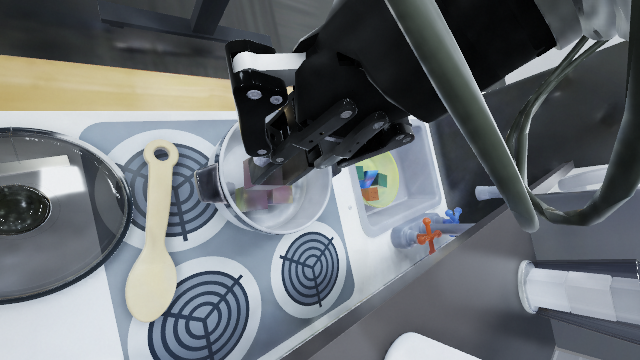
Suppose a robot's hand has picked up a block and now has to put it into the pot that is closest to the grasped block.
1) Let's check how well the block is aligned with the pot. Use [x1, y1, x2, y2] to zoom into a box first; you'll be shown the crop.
[40, 10, 350, 320]
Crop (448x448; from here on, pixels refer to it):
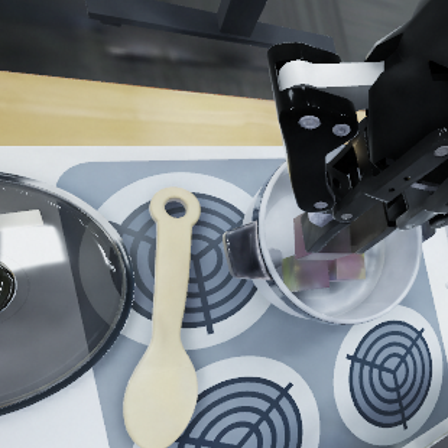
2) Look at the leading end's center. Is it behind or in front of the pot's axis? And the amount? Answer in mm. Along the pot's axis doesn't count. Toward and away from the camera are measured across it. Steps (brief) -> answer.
Leading end at (313, 239), pot at (353, 231)
Gap along the axis ≈ 5.7 mm
Pushed straight in, it lands at (309, 241)
Its miss has a component of 43.9 px toward the viewer
Scale that way ≈ 1.36 px/mm
Offset = 43.9 / 1.36 = 32.3 mm
Answer: In front, 32.3 mm
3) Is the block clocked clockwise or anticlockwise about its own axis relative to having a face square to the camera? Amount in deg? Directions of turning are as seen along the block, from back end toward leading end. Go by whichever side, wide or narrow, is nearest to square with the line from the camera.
Clockwise, 23 degrees
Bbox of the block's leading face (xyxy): [293, 218, 333, 259]
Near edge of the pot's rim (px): (271, 260)
